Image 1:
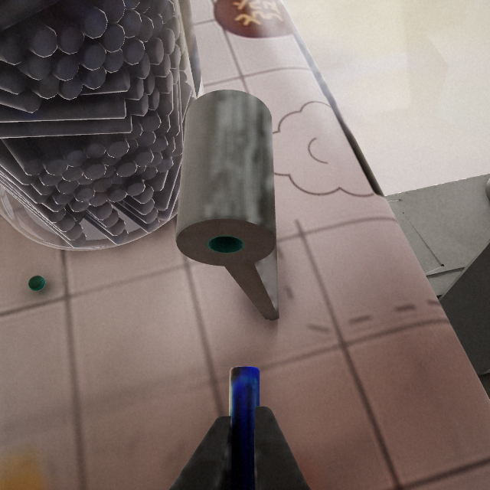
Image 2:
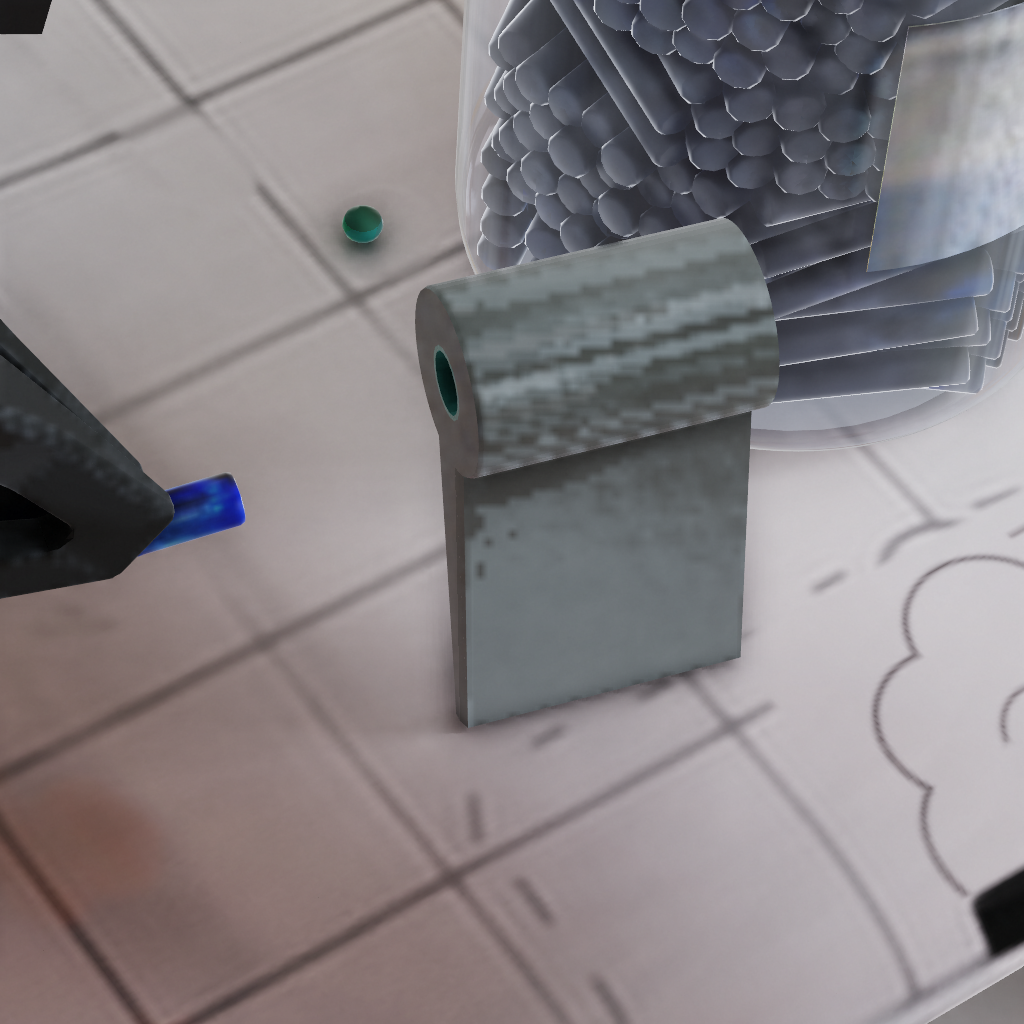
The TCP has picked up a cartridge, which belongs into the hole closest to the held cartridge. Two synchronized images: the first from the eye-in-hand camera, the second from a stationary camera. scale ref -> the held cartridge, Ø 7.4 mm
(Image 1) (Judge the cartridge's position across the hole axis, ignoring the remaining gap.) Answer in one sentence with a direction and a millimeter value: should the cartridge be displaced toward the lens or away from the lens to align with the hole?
It should be displaced 7.2 mm toward the lens.
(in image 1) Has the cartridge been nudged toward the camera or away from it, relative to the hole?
Away from it
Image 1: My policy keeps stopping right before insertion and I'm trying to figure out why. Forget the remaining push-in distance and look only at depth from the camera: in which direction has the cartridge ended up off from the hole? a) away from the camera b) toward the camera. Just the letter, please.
a
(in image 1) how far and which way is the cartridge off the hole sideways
5.2 mm right
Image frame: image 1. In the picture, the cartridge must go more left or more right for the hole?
More left
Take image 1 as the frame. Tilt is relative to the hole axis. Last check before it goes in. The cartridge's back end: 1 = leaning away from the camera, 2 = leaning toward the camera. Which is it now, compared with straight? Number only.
1
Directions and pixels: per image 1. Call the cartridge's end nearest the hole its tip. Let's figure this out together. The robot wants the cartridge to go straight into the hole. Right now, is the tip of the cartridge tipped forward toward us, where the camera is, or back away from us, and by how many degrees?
Forward toward us, 6 degrees.
